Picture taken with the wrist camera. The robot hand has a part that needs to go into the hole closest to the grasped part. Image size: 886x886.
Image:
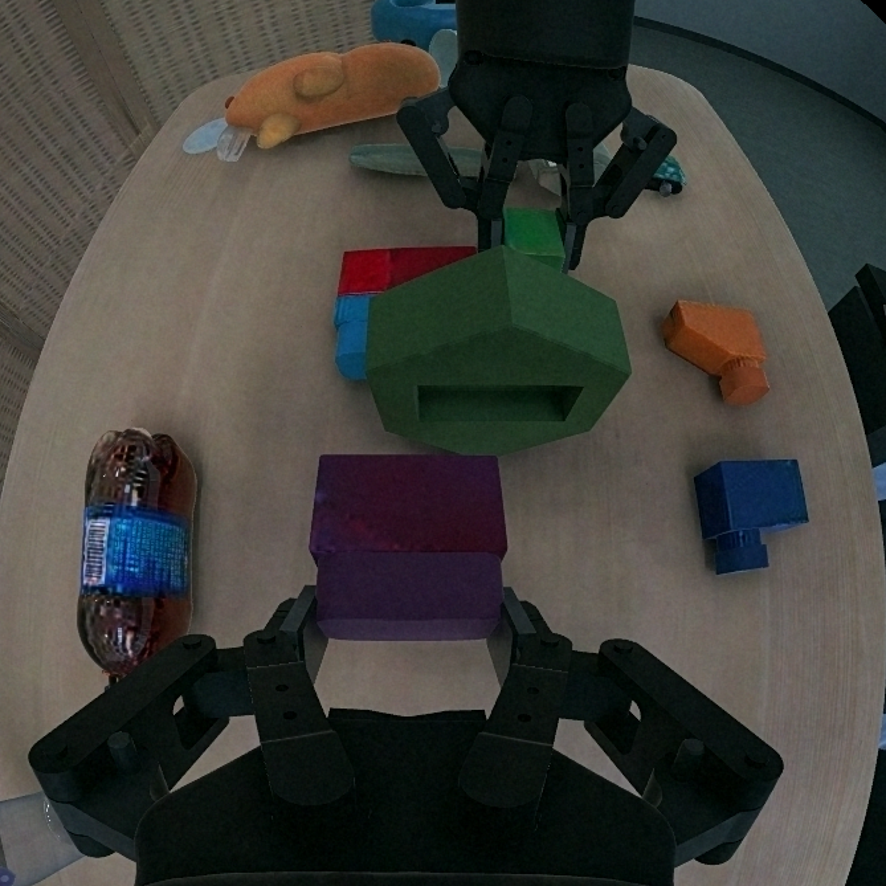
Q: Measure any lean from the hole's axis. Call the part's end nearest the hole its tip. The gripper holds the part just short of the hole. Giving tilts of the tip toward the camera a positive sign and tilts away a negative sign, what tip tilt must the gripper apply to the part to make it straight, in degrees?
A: +16°
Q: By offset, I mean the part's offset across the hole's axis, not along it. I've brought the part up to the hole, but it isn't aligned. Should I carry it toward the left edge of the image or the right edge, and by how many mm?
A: The right edge, 34.3 mm
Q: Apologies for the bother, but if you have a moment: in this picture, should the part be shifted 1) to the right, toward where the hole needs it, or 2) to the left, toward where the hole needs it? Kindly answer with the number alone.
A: 1
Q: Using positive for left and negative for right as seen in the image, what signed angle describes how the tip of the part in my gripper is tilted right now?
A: 3°
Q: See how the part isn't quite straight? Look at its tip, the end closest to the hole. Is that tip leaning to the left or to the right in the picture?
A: Left
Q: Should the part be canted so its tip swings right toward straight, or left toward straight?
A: Right
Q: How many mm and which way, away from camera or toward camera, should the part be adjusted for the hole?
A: 4.9 mm away from the camera.
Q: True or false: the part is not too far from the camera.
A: True
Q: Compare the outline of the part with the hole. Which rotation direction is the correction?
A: Counterclockwise
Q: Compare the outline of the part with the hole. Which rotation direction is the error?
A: Clockwise
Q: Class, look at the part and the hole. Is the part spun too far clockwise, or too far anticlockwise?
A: clockwise
